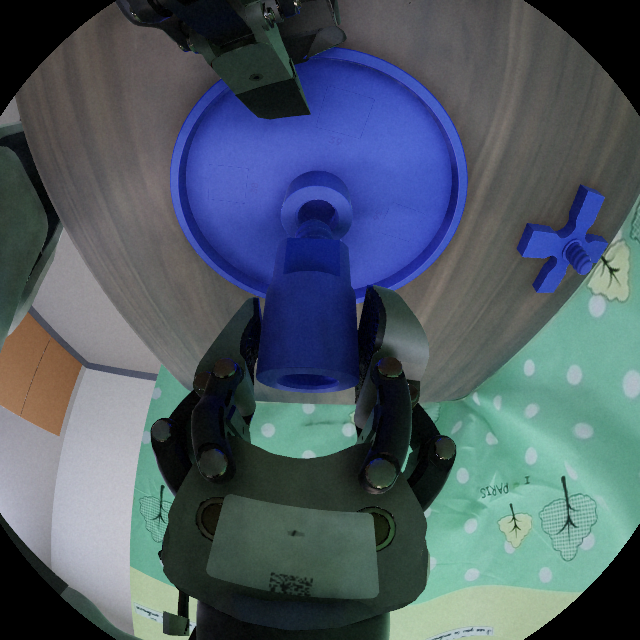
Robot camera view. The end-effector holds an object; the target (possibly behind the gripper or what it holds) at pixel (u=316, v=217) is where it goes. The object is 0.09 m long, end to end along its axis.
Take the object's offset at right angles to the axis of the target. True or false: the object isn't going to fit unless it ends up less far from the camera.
True

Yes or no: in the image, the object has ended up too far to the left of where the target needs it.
Yes

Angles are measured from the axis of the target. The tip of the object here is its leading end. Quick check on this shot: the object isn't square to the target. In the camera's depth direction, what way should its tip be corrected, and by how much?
Away from the camera, 9°

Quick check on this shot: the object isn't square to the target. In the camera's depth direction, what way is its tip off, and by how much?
Toward the camera, 9°
